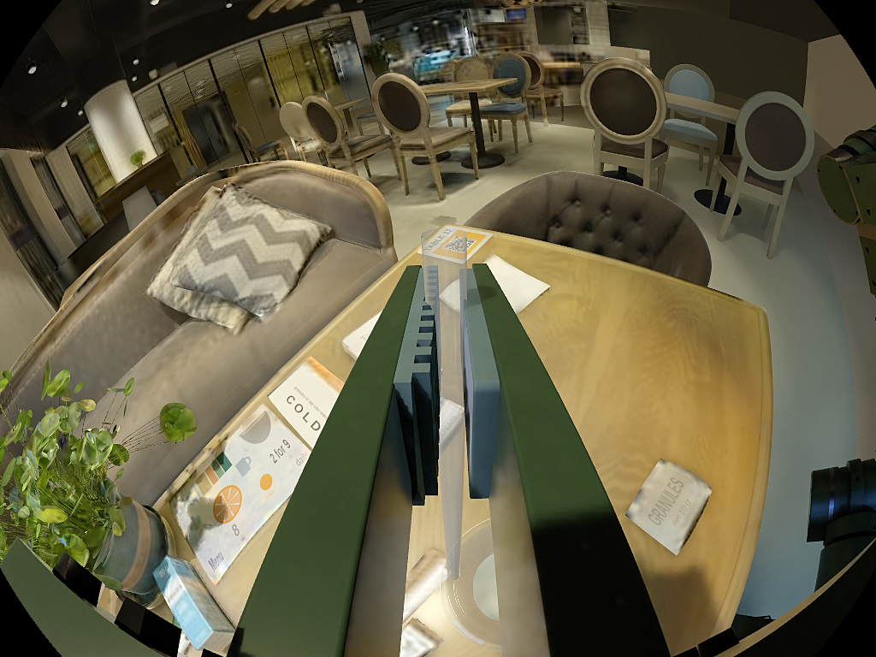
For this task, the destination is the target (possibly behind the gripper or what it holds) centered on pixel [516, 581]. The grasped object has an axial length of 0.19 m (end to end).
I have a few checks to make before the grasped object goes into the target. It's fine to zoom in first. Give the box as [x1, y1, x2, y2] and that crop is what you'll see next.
[330, 337, 650, 657]
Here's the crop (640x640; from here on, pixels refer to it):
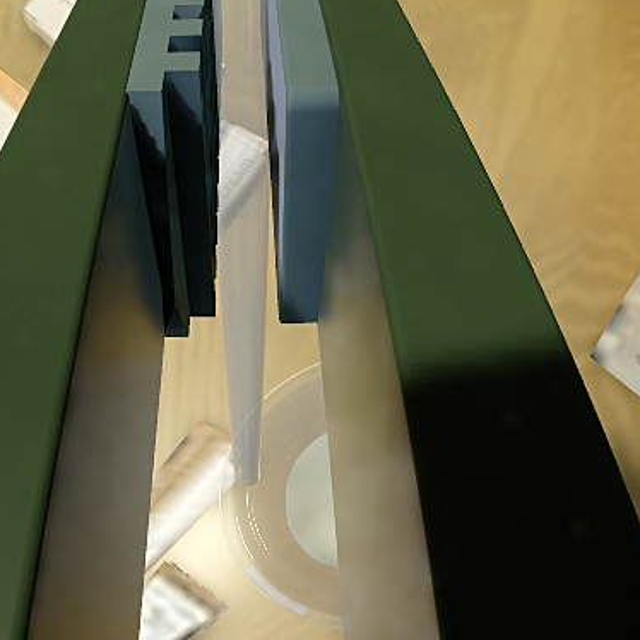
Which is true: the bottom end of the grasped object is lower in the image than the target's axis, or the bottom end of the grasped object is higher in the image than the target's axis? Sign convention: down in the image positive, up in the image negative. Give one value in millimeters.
-7
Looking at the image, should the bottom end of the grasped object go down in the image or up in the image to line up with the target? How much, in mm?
down, 7 mm
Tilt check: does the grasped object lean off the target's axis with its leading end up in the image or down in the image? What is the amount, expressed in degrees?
down, 10°
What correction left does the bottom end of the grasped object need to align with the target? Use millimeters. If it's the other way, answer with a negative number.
-35
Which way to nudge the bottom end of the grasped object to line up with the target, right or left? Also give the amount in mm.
right, 35 mm
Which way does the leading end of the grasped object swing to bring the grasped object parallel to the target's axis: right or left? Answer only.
right
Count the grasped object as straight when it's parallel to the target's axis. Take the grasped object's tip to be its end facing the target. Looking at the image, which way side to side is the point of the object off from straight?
Left
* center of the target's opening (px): [372, 489]
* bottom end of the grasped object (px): [246, 475]
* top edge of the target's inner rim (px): [364, 388]
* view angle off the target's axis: 3°
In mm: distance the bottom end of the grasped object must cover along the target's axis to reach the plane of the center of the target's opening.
Unclear from nearly end-on: about 0 to 21 mm. A side view would settle it.
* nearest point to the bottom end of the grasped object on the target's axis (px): [372, 488]
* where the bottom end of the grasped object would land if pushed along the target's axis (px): [250, 476]
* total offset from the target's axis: 36 mm
